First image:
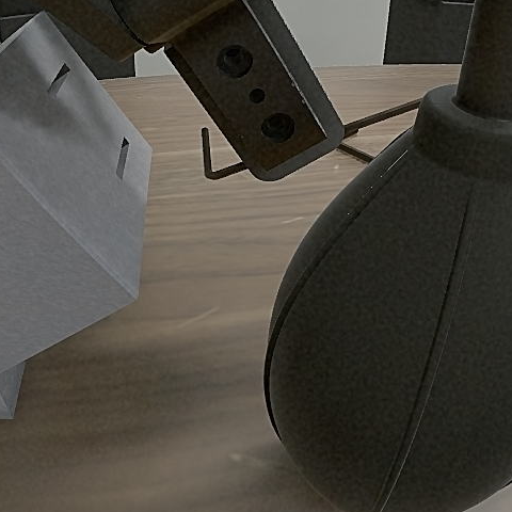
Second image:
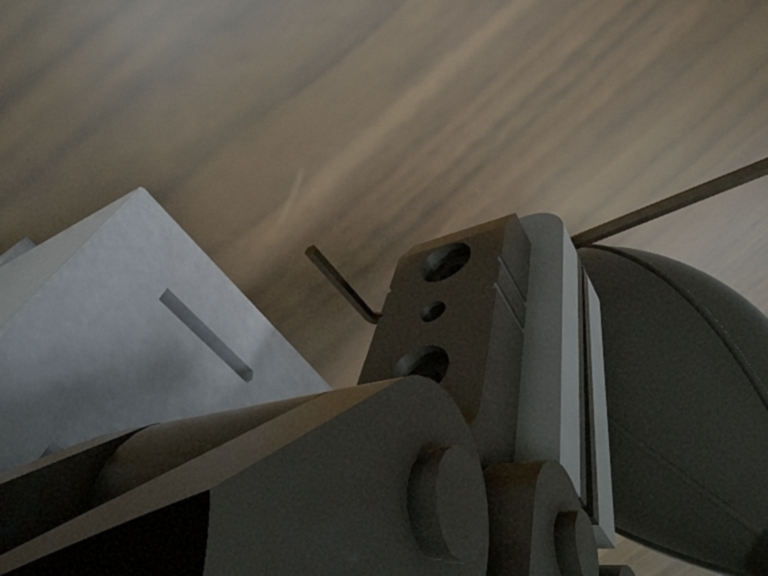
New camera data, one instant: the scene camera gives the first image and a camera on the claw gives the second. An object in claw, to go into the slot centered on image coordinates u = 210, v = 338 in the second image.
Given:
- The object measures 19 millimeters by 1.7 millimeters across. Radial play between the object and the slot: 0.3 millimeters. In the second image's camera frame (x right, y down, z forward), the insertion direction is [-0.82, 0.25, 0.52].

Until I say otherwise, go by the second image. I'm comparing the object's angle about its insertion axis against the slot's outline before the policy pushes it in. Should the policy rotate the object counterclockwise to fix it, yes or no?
No.
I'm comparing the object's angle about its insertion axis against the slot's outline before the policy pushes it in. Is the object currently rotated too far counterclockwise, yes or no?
Yes.
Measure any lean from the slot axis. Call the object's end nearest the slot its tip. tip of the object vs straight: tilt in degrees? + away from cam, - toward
-10°
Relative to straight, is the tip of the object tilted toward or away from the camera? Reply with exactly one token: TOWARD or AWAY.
TOWARD
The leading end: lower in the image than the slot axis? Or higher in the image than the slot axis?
Higher
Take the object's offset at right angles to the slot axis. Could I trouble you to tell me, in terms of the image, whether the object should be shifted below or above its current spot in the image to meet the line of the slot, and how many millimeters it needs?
Below, 0.9 mm
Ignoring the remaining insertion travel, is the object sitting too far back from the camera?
Yes.
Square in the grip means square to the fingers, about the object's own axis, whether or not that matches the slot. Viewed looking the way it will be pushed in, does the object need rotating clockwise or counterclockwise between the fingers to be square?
clockwise
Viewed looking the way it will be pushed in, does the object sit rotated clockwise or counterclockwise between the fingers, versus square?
counterclockwise
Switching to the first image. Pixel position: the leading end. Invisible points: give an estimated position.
[201, 155]
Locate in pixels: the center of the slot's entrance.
[122, 157]
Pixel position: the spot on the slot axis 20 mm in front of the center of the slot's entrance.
[188, 115]
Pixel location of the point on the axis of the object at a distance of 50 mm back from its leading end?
[398, 85]
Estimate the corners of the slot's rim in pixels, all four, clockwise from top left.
[123, 136], [129, 143], [121, 181], [115, 174]
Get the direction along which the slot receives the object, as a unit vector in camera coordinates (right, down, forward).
[-0.86, 0.49, 0.15]
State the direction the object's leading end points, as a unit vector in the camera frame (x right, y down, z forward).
[-0.94, 0.34, 0.06]
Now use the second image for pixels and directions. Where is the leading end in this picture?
[338, 292]
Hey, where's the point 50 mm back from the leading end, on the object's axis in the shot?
[697, 137]
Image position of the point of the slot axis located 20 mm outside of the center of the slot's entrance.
[310, 308]
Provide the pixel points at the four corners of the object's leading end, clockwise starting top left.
[300, 250], [371, 321], [371, 330], [299, 259]
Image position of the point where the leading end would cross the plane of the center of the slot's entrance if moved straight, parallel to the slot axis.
[254, 319]
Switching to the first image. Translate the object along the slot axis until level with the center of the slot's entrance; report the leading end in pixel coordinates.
[142, 192]
